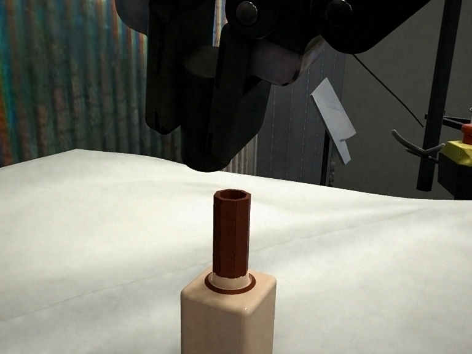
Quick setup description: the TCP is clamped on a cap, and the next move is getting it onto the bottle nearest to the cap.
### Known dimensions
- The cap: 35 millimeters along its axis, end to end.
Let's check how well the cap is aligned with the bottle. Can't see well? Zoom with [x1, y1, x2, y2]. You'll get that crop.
[100, 50, 290, 240]
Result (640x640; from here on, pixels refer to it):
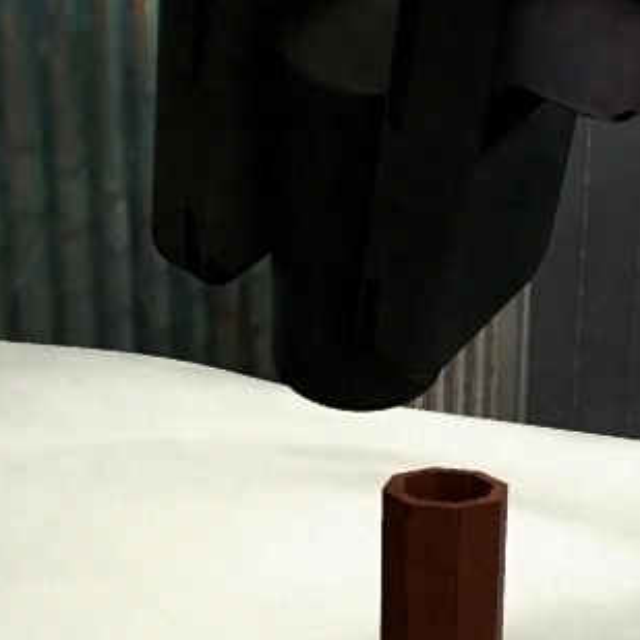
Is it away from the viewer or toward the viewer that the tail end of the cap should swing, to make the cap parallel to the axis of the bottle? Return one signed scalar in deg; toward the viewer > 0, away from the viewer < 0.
-29
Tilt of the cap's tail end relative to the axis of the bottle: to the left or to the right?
Right
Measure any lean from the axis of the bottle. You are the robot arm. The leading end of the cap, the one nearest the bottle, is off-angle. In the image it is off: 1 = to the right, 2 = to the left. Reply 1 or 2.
2
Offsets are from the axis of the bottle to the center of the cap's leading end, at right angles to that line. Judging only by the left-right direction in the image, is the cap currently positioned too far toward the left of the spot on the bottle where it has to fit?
Yes
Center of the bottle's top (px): (445, 486)
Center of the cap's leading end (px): (357, 352)
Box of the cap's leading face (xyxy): [270, 296, 443, 414]
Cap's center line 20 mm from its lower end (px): (368, 185)
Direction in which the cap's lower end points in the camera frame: [-0.10, 0.70, 0.71]
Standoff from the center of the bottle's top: 13.4 mm
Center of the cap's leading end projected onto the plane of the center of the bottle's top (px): (356, 483)
